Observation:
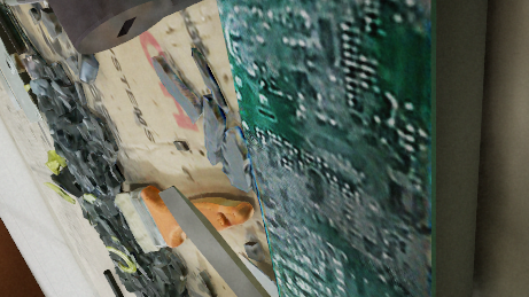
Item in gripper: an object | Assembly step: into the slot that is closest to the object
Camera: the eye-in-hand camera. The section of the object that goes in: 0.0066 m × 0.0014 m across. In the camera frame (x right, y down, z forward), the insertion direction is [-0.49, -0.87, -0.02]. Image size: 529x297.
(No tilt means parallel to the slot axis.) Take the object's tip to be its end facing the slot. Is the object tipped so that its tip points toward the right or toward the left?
Its tip points toward the left.
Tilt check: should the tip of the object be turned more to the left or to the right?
right
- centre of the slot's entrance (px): (126, 27)
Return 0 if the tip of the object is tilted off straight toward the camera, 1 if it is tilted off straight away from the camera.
0
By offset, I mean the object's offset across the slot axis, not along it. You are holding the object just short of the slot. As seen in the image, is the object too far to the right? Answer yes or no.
No
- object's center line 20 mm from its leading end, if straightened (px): (221, 287)
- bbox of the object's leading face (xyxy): [157, 184, 174, 194]
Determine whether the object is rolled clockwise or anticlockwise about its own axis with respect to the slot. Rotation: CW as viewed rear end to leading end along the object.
clockwise
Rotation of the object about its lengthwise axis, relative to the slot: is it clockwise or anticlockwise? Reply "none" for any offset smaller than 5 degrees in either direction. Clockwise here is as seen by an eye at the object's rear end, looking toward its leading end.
clockwise
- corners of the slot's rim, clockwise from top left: (125, 21), (136, 16), (127, 33), (116, 38)
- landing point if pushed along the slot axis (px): (90, 58)
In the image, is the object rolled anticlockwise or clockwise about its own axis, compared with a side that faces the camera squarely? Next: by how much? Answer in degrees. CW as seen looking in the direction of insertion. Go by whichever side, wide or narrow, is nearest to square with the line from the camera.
clockwise, 32 degrees
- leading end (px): (165, 189)
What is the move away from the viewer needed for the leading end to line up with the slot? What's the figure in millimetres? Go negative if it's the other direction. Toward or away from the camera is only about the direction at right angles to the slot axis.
-7
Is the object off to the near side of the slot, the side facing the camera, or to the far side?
far
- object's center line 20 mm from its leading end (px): (234, 273)
